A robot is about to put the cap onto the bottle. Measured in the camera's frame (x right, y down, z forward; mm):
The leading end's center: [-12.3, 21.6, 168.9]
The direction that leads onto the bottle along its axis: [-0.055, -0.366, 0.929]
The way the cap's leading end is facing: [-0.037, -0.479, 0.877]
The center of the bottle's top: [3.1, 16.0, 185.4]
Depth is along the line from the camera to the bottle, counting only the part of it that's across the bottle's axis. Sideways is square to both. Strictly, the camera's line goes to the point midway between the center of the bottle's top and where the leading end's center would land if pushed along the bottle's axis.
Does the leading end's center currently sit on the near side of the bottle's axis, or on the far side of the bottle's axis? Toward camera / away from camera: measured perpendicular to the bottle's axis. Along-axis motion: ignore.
Near side
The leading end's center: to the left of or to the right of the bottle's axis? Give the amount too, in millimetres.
16 mm left
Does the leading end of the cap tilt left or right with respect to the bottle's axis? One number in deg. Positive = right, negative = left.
1
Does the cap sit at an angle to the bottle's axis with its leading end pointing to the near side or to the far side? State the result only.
Near side
